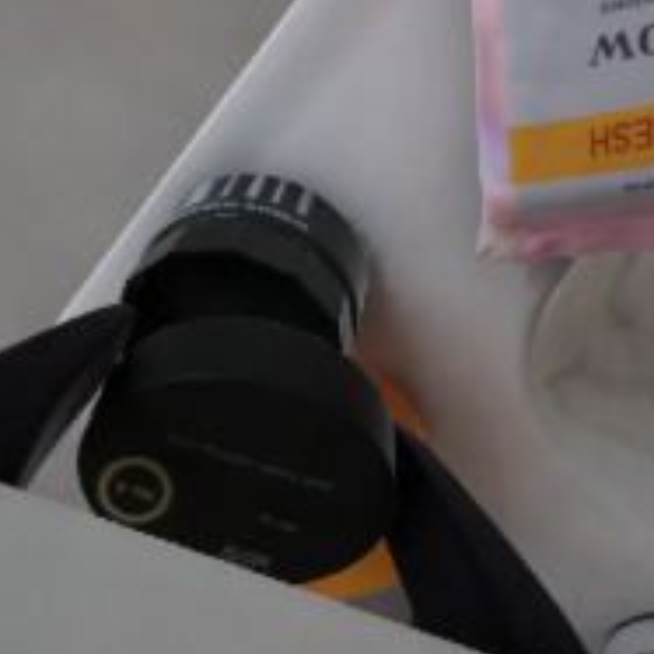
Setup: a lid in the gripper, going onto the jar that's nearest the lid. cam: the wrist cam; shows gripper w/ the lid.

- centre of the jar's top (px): x=226, y=350
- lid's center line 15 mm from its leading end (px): x=236, y=479
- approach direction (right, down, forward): [0.21, -0.49, 0.85]
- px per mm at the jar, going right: 3.7
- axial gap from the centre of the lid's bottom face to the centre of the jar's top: 21 mm
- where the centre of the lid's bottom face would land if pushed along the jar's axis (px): x=264, y=372
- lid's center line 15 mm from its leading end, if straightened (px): x=229, y=476
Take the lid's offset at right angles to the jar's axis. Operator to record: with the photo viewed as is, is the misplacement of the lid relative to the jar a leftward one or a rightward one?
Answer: Rightward
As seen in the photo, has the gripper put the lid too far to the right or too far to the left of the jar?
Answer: It has put it too far to the right.
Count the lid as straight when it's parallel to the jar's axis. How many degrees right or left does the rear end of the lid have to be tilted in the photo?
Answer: 7° left.
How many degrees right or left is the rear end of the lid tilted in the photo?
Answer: 7° right.
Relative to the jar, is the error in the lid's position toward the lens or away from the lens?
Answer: Away from the lens
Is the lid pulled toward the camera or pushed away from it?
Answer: pushed
